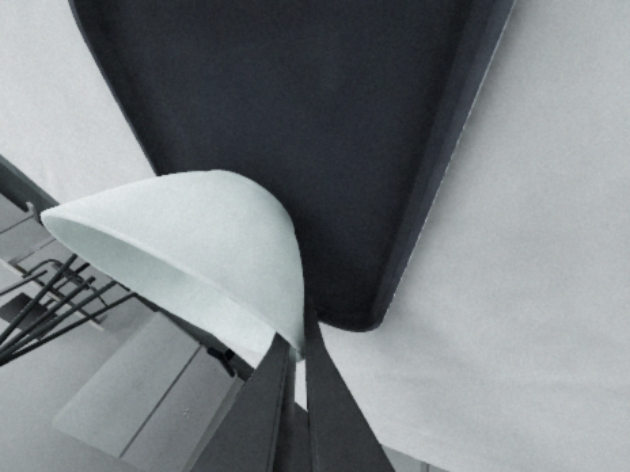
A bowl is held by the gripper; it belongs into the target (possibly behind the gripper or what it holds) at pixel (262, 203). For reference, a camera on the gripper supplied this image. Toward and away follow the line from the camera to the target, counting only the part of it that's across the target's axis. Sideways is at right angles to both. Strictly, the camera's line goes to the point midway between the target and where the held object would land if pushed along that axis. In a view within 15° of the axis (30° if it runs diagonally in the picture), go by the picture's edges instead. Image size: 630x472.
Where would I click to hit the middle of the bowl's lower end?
[244, 217]

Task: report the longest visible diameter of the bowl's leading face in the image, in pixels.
115

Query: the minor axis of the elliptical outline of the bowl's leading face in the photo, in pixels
59

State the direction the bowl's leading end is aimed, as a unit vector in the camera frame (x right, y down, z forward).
[0.39, -0.80, 0.45]

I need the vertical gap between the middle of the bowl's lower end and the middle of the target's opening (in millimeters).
6.9

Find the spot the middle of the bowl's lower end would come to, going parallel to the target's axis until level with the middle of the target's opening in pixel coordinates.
[250, 210]

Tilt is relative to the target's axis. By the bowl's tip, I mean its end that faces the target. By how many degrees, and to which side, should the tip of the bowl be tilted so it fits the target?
8° to the right

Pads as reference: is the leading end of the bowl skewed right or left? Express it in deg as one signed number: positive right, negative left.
+21

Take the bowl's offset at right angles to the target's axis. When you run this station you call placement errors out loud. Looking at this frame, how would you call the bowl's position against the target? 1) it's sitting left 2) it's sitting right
1

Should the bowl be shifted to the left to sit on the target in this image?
No

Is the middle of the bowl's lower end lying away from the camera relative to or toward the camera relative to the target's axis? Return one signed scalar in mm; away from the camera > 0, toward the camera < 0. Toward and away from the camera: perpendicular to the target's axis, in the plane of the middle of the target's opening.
+11.5

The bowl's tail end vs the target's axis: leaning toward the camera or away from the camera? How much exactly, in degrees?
6° away

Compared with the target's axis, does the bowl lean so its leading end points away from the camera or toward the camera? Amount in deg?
6° toward

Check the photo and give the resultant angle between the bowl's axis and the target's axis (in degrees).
11
